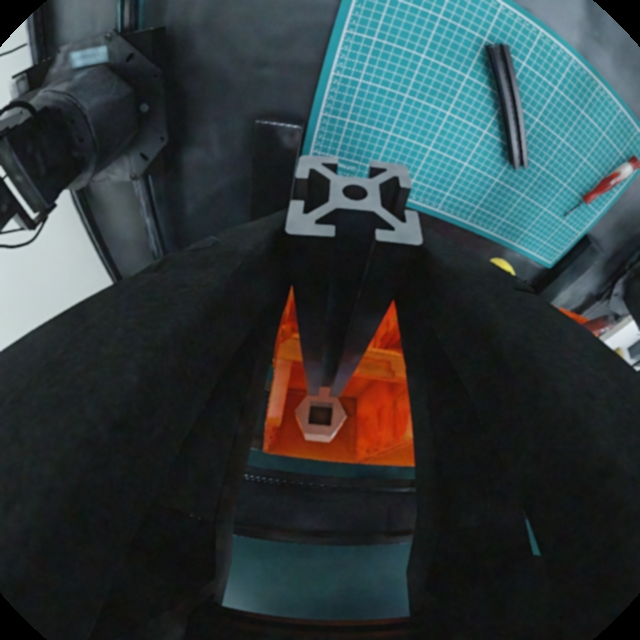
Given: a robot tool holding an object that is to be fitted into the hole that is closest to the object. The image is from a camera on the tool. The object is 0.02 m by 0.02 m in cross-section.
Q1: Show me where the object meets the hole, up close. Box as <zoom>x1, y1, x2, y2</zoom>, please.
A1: <zoom>200, 280, 400, 480</zoom>
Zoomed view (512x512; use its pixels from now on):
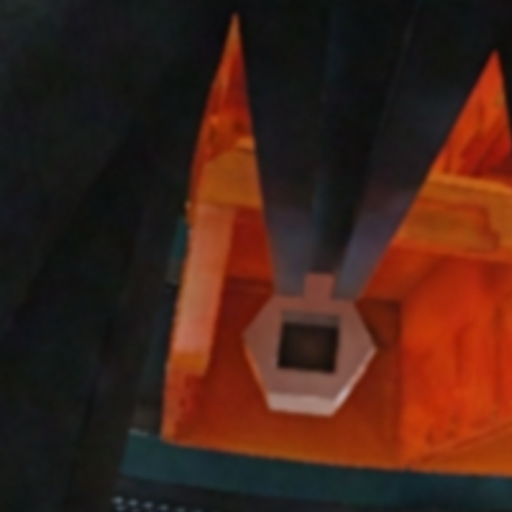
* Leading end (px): [319, 257]
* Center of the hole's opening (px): [308, 341]
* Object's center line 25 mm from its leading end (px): [323, 231]
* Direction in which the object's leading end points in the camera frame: [-0.02, 0.41, 0.91]
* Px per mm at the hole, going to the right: 2.9
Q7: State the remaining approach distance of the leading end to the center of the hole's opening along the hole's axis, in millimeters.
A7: Hard to tell from nearly end-on: roughly 70 to 97 mm. A look from the side would settle it.
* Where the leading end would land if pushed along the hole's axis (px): [309, 340]
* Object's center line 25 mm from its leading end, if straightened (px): [324, 215]
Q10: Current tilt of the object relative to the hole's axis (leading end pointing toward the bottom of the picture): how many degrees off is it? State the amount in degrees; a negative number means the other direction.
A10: -8
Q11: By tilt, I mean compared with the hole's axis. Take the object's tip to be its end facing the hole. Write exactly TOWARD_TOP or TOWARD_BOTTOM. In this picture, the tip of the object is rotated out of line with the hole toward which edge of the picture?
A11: TOWARD_TOP
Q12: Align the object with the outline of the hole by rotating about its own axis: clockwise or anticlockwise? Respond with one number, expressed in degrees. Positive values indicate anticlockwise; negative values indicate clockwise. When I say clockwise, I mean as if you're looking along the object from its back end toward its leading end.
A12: -2
